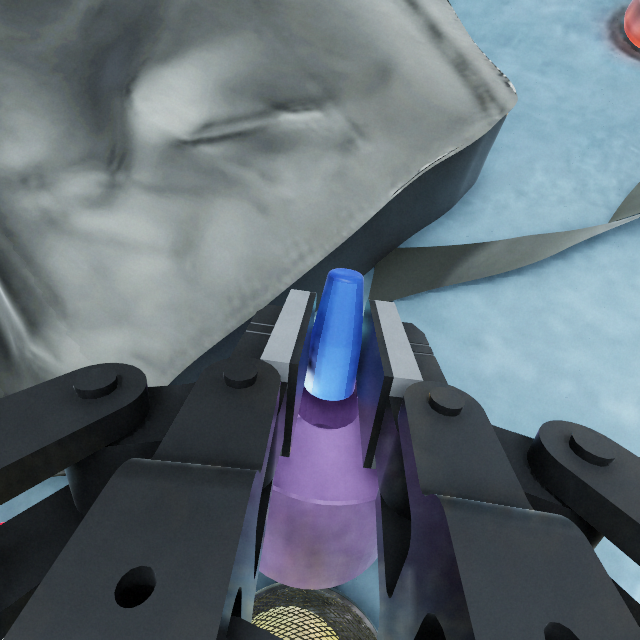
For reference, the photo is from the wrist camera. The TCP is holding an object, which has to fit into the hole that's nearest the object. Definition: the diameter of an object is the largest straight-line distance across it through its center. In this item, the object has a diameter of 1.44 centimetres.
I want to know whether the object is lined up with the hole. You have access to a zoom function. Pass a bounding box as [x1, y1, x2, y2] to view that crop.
[240, 240, 480, 480]
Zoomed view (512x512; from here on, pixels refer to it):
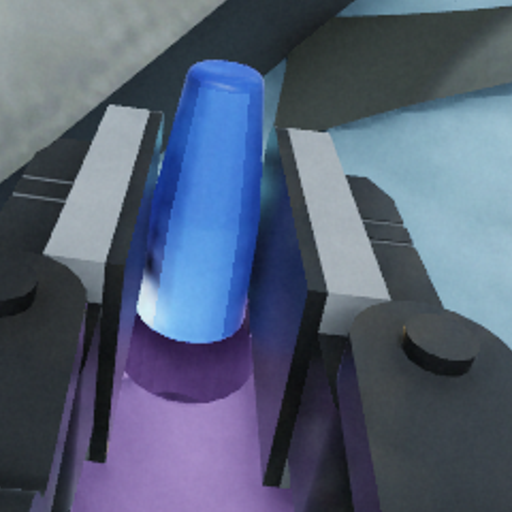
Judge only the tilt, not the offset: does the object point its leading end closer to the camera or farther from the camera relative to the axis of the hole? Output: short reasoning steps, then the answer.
Leading end at [189, 310]
30 mm back along its center line: [223, 98]
If it were straight, that would be at [224, 114]
The difference has a component of 17.8 px farther from the camera
At about 4.05 px/mm, that's 17.8 / 4.05 = 4.4 mm
Its back end leans asin(4.4 / 30) = 8° that way, so its leading end points closer to the camera
So: closer
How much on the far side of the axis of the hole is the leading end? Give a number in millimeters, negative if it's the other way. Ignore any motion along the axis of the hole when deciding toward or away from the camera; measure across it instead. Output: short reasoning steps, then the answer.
Leading end at [189, 310], hole at [185, 346]
Gap along the axis ≈ 4.0 mm
Pushed straight in, it lands at [186, 332]
Its miss has a component of 14.2 px farther from the camera
Scale that way ≈ 5.4 px/mm
Offset = 14.2 / 5.4 = 2.6 mm
So: 2.6
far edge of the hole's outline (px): [193, 299]
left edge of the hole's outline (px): [116, 333]
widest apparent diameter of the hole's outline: 142 px
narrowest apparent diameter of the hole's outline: 104 px
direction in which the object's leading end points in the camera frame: [-0.12, 0.90, 0.41]
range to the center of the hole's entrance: 10.2 cm
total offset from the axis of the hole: 2.6 mm
